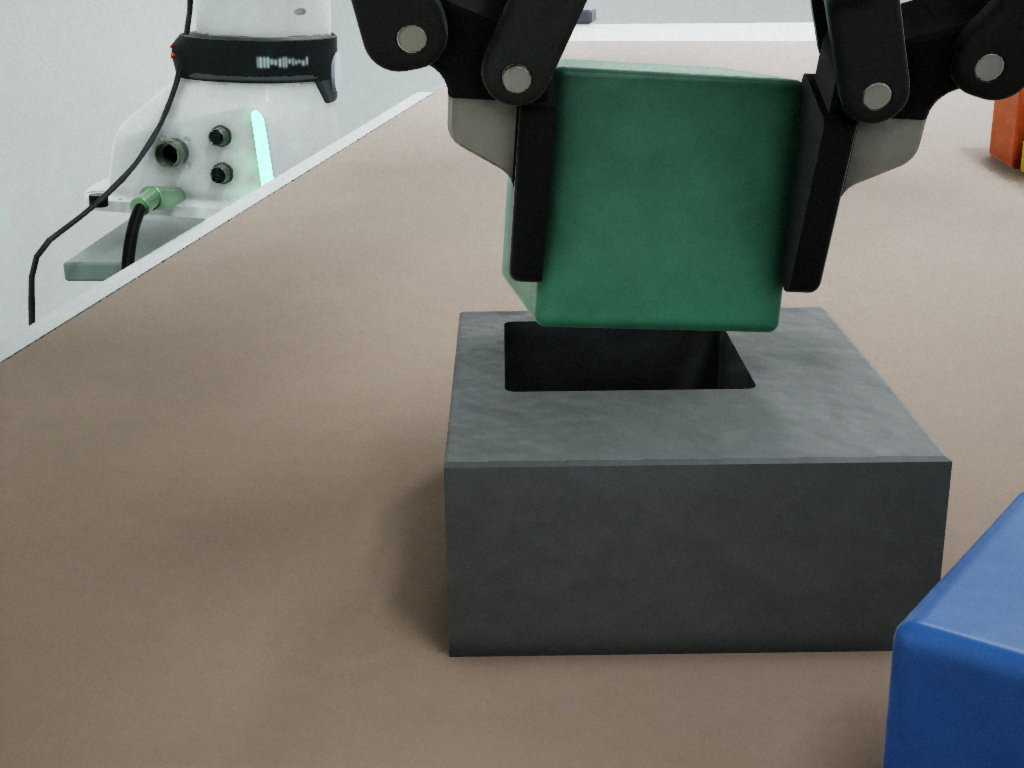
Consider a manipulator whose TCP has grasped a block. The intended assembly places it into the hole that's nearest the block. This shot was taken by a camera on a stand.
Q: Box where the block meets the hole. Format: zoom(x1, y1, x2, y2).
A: zoom(410, 0, 970, 560)
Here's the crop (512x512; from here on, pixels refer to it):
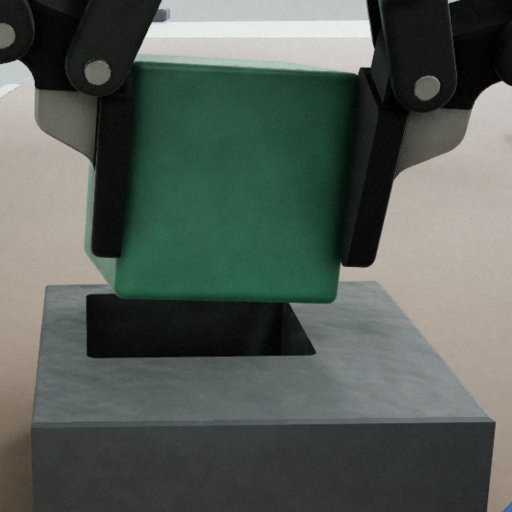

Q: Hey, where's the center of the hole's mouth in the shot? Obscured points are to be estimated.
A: (192, 322)

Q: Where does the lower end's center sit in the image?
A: (201, 278)

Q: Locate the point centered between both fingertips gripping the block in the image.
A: (226, 249)

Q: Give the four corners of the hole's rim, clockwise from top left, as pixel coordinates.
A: (86, 294), (282, 291), (318, 355), (86, 358)

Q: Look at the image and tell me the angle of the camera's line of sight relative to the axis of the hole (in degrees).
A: 73

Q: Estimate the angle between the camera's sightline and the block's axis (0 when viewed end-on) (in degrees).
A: 78

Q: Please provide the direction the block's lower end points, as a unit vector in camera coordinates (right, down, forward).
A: [-0.06, 0.96, 0.26]

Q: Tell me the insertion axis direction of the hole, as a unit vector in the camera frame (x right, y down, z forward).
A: [0.01, 0.95, 0.32]

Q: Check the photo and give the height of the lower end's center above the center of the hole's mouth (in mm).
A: 10.5

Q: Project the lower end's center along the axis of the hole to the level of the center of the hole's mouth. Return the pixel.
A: (201, 321)

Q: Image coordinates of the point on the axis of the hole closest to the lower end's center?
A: (193, 279)

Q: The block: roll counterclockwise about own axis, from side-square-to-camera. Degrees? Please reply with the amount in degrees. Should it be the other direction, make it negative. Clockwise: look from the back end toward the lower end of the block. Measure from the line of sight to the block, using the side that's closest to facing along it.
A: 14

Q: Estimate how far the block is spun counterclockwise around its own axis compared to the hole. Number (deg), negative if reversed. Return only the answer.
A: 8

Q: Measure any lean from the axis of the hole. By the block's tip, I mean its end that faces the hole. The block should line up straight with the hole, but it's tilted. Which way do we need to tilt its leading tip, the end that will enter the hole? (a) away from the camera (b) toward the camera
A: a

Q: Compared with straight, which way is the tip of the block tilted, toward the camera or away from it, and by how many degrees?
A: Toward the camera, 4°

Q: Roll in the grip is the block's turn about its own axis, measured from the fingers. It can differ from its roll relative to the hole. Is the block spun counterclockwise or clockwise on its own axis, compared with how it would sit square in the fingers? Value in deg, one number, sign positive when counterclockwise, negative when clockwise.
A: 7

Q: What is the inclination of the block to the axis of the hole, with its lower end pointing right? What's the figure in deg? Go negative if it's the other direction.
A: -4

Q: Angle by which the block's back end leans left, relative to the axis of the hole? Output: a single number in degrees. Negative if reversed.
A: -4
